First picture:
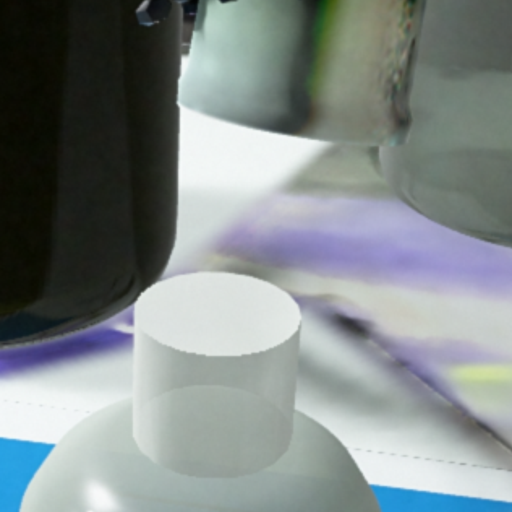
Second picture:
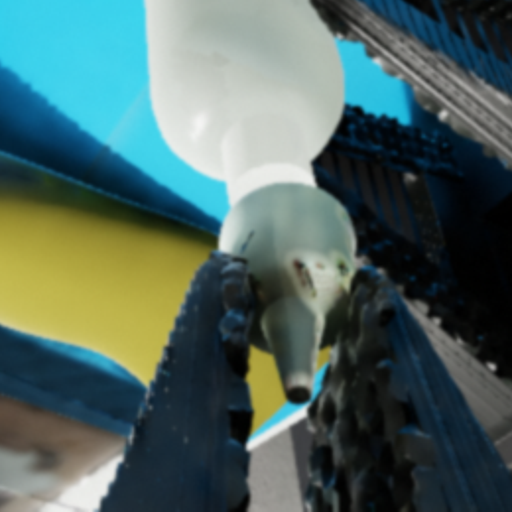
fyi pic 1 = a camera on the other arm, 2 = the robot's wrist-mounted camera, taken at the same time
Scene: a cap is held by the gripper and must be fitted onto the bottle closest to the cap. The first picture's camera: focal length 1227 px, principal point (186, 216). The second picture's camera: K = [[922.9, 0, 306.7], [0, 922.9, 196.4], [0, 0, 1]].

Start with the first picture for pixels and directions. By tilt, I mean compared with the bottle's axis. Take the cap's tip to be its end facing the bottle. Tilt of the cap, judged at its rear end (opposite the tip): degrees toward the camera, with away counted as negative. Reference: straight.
-14°

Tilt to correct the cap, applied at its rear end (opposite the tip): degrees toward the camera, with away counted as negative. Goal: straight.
14°

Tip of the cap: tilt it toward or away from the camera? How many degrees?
Away, 14°

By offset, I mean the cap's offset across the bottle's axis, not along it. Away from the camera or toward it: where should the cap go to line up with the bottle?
Toward it

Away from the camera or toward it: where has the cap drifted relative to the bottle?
Away from it

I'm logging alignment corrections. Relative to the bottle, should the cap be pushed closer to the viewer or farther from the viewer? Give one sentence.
It should be pushed closer to the viewer.

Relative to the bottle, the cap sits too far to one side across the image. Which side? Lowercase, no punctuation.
right

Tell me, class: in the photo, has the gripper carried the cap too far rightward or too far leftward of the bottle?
It has carried it too far rightward.

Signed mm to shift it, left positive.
4.1 mm

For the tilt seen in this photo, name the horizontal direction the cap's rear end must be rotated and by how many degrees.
Left, 6°

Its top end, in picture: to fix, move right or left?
left
